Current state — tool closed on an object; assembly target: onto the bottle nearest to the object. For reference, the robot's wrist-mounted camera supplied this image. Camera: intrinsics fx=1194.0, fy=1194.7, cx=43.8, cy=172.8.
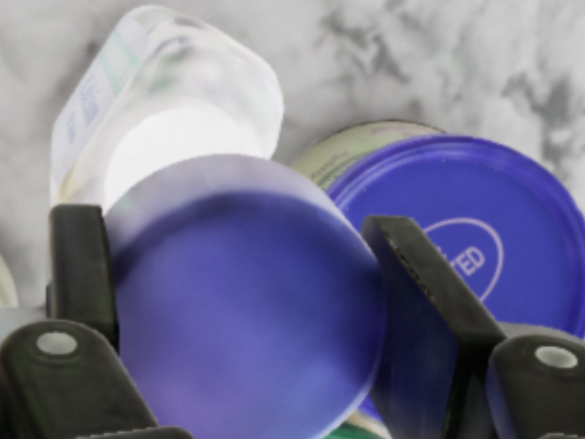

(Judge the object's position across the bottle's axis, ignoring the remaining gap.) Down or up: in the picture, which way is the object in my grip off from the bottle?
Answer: up

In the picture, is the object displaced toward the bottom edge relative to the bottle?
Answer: No

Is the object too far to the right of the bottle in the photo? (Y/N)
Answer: N

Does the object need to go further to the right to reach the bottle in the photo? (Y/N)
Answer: Y

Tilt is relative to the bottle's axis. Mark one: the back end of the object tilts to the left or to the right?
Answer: right

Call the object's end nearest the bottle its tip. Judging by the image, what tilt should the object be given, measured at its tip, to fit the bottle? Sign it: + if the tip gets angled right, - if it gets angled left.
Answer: 2°

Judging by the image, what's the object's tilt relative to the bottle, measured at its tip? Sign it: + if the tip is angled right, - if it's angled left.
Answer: -2°

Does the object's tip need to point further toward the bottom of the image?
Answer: Yes
